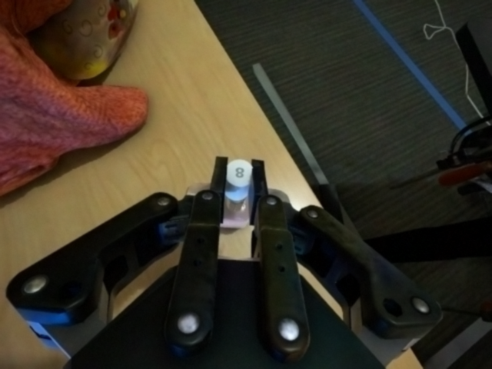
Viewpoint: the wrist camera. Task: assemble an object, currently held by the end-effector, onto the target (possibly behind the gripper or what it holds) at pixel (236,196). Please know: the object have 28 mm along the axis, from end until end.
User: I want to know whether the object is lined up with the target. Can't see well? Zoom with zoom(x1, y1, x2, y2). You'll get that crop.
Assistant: zoom(180, 140, 280, 240)
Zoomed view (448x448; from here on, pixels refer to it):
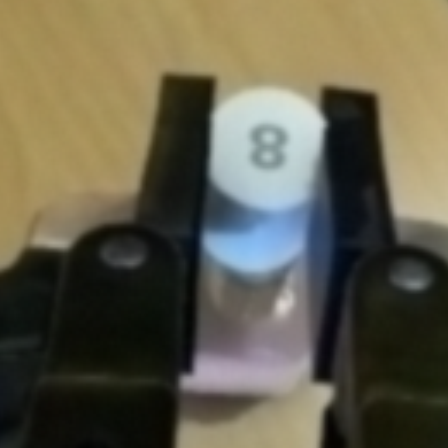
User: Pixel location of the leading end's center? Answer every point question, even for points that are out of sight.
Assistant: (253, 215)
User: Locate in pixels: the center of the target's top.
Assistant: (256, 252)
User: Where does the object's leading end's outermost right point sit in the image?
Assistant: (311, 229)
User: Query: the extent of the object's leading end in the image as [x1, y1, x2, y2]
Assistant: [194, 160, 312, 272]
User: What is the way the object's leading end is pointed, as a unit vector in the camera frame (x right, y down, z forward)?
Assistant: [-0.10, 0.33, 0.94]
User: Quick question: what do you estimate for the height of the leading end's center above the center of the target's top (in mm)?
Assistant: 12.6 mm
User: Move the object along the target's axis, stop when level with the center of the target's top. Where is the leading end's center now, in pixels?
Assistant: (248, 238)
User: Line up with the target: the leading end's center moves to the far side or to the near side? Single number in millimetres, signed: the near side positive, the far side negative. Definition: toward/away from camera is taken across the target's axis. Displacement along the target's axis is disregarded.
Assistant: 1.9
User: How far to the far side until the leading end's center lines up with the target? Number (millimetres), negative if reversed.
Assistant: -1.9
